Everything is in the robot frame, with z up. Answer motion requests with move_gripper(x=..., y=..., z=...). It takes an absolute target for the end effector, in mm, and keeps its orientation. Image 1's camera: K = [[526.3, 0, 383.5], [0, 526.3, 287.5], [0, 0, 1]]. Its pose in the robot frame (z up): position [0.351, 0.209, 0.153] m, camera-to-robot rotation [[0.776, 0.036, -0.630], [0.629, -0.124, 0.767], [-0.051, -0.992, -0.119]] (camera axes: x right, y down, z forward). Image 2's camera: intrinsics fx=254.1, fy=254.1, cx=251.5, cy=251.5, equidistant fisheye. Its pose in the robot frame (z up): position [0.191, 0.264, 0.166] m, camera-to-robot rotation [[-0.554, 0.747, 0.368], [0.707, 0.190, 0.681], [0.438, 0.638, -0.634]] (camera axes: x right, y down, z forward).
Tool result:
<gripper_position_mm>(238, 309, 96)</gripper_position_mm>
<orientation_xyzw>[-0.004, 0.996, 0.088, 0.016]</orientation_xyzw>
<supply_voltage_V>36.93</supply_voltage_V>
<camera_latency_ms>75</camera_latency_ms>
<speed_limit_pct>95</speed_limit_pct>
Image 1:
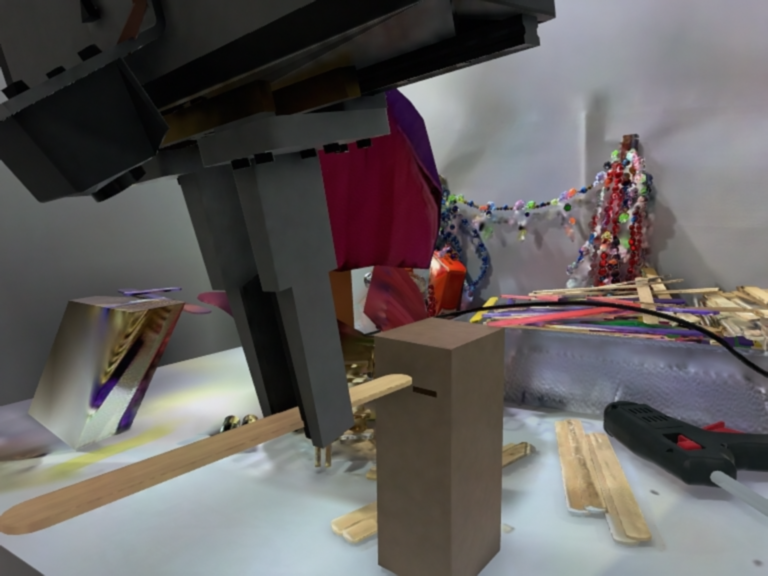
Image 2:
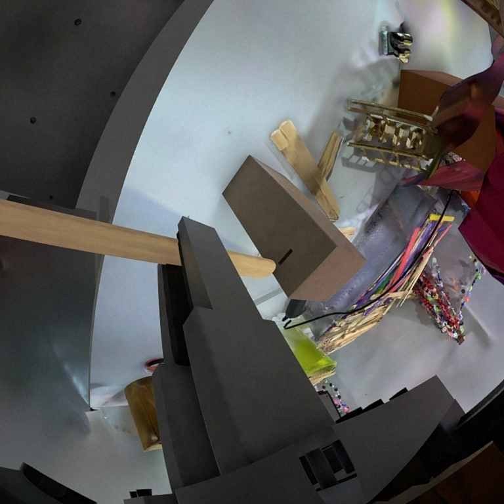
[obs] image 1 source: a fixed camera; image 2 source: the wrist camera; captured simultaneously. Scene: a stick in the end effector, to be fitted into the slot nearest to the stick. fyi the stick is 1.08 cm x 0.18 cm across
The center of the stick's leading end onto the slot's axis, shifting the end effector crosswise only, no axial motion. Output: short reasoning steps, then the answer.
Now at (238, 309, 96)
Move by (-3, 0, -11)
x: 238 - 3 = 235
y: 309 + 0 = 309
z: 96 - 11 = 85
So: move_gripper(x=235, y=309, z=85)
